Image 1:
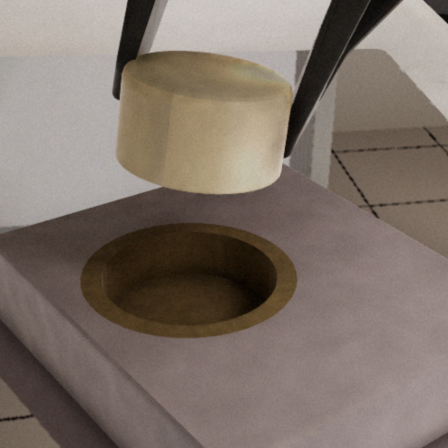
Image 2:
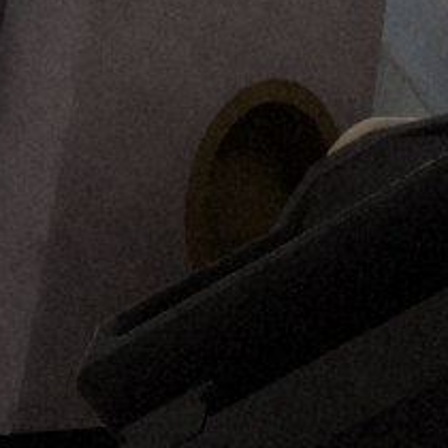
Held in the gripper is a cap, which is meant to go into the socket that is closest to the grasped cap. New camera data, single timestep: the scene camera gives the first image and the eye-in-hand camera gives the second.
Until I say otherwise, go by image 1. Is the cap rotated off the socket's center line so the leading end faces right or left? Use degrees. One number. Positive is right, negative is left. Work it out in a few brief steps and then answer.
Leading end at (199,161)
10 mm back along its center line: (205,109)
If it were straight, that would be at (199,110)
The difference has a component of 5.8 px right
At about 5.67 px/mm, that's 5.8 / 5.67 = 1.0 mm
Its tail end leans asin(1.0 / 10) = 6° that way, so its leading end points left
=> -6
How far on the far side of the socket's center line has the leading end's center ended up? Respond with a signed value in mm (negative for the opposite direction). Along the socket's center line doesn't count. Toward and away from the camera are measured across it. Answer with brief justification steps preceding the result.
Image 1: leading end at (199,161), socket at (190,274)
Image 2: leading end at (376,212), socket at (271,200)
Let g be the gap along the axis, d the offset away from image 1's camera, and s the offset to the right in image 1
s ≈ 1.5 mm
In image 1 it looks 20.4 mm out along the axis: 0.85 g + 0.53 d = 20.4
In image 2 it looks 16.5 mm out along the axis: 0.76 g - 0.37 d - 0.53 s = 16.5
Solving: g = 23.3 mm, d = 1.1 mm
=> 1.1
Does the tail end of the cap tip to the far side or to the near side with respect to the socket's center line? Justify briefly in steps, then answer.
Leading end at (199,161)
10 mm back along its center line: (205,109)
If it were straight, that would be at (199,110)
The difference has a component of 1.7 px to the far side
At about 2.17 px/mm, that's 1.7 / 2.17 = 0.8 mm
Its tail end leans asin(0.8 / 10) = 5° that way, so its leading end points to the near side
=> far side
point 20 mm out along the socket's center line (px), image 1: (190,181)
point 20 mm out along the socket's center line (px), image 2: (366,210)
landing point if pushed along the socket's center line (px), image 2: (264,199)
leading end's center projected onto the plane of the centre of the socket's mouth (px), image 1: (198,271)
